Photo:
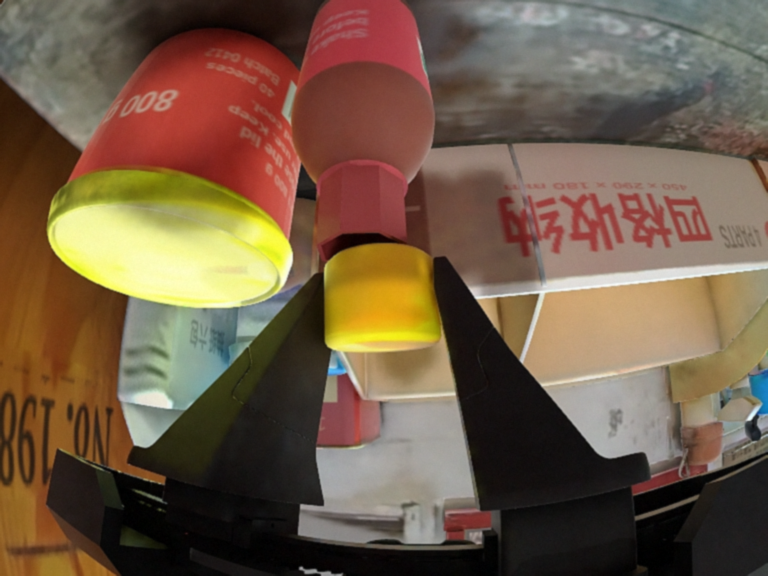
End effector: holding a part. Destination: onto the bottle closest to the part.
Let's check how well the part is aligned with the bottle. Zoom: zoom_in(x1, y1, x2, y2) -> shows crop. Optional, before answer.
zoom_in(300, 140, 510, 350)
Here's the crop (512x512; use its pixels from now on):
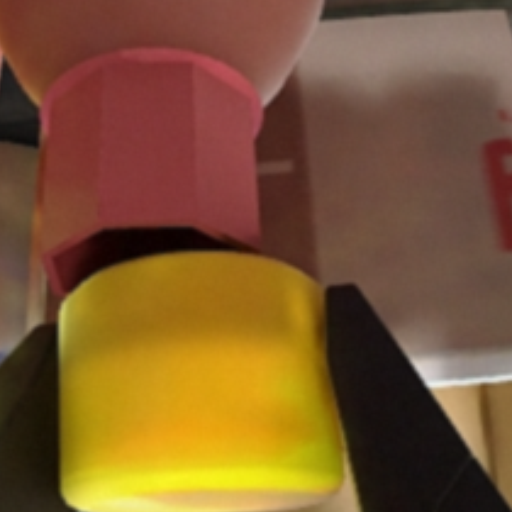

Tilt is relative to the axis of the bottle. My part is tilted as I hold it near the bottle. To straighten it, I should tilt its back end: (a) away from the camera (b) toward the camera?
b

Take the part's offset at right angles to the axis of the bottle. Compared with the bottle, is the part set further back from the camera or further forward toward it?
Further back

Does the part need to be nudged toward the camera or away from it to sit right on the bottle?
Toward it

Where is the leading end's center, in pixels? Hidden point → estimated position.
x=194, y=298

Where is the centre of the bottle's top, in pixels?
x=151, y=272

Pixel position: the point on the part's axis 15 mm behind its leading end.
x=199, y=413

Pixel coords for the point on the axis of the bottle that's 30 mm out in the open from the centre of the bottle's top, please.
x=153, y=510

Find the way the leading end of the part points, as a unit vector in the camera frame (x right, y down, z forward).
[-0.05, -0.96, 0.28]

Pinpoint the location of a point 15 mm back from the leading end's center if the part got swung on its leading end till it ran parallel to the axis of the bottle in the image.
x=197, y=411

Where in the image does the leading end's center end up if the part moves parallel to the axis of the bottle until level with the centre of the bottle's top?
x=193, y=281
